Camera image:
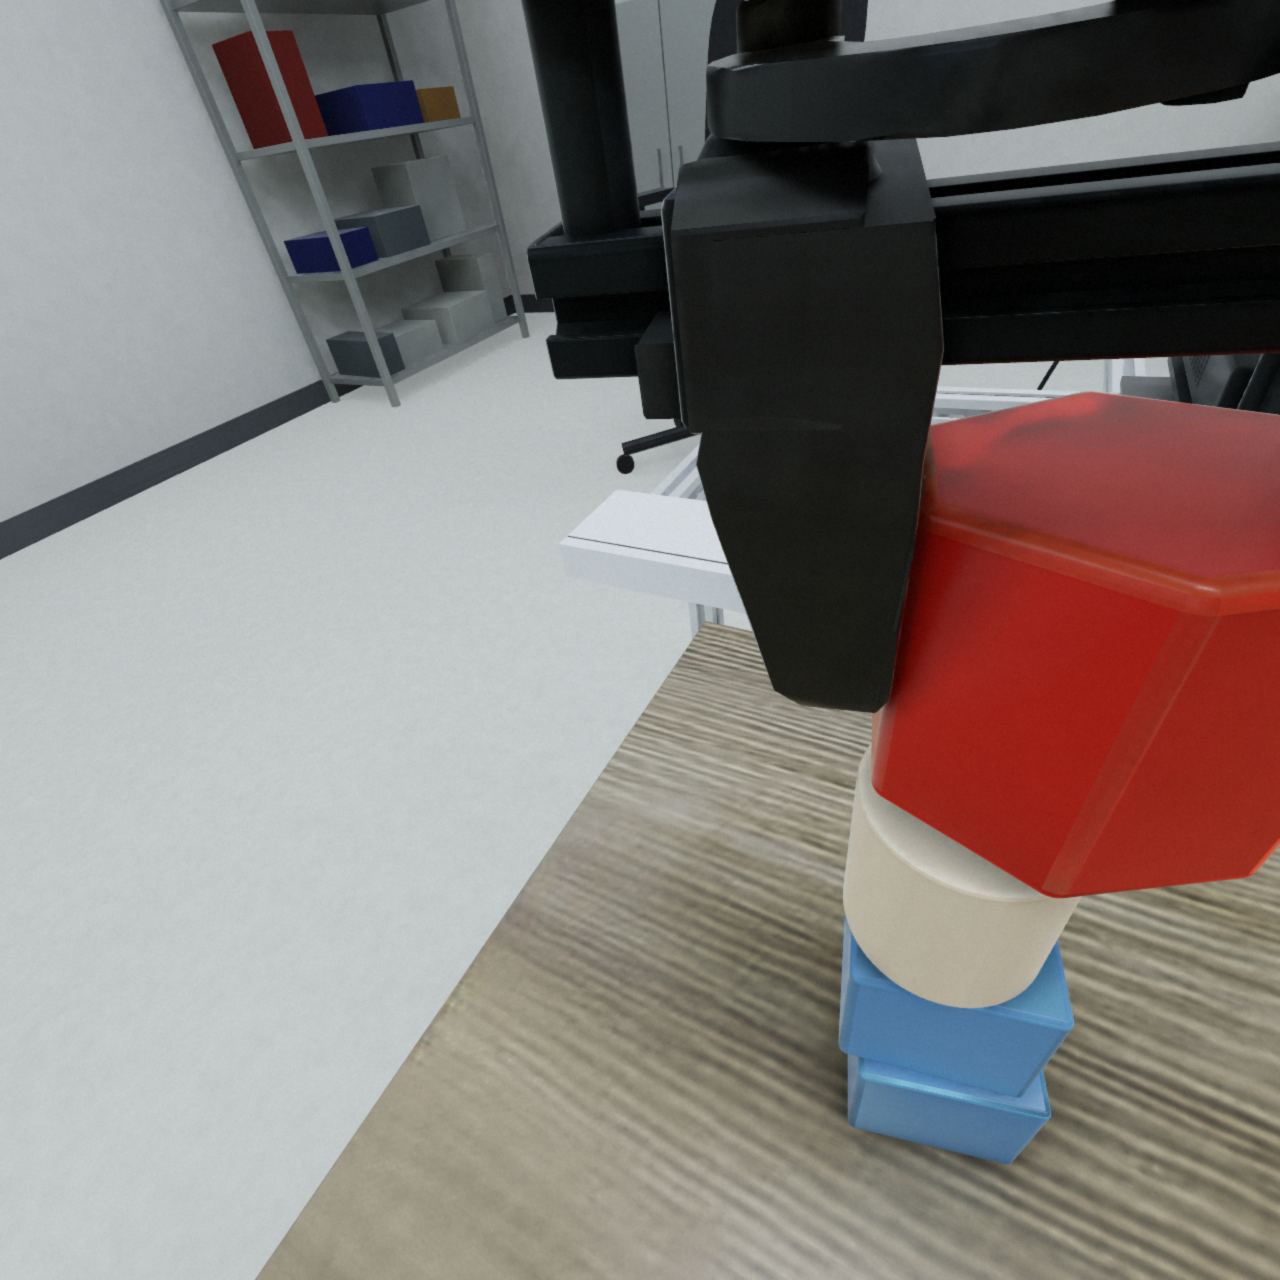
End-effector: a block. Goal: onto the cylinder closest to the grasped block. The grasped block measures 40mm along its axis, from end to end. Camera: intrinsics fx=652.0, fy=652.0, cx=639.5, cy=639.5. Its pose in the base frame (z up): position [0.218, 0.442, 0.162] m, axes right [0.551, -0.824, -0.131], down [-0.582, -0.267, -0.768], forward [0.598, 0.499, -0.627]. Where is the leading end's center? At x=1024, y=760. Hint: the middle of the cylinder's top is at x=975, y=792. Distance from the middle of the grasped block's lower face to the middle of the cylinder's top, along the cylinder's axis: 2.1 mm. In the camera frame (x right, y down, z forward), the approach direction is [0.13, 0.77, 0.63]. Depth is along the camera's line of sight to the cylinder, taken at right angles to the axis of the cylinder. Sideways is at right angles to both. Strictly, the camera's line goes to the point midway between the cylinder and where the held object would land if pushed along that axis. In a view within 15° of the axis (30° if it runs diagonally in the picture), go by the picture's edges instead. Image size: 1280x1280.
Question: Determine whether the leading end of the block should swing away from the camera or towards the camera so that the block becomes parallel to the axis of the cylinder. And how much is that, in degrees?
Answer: away, 1°

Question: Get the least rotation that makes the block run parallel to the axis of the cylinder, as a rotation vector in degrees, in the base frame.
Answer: [-1, -1, 0]

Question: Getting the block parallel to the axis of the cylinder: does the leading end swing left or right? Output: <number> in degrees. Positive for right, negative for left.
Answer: +1

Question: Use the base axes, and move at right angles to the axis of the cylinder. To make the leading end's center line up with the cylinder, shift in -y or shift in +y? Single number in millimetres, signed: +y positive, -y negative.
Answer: +4.0

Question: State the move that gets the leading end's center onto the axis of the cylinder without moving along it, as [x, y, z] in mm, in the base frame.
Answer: [-6.1, 4.0, 0.0]

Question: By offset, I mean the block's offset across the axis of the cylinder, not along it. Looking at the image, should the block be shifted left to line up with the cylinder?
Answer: Yes

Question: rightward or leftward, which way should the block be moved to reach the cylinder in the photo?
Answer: leftward

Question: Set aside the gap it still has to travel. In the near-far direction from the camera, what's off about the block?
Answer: It's too far from the camera.

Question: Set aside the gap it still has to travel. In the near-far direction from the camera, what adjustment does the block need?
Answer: Move it nearer the camera.

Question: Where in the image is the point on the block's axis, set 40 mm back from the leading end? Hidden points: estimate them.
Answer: x=1136, y=466

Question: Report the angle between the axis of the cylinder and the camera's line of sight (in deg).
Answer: 40°

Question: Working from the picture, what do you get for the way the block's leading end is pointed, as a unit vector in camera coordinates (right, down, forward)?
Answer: [0.12, 0.77, 0.62]

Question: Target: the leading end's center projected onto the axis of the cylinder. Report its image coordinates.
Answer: x=978, y=782

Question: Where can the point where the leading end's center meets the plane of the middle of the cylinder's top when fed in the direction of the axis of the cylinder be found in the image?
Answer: x=1020, y=770
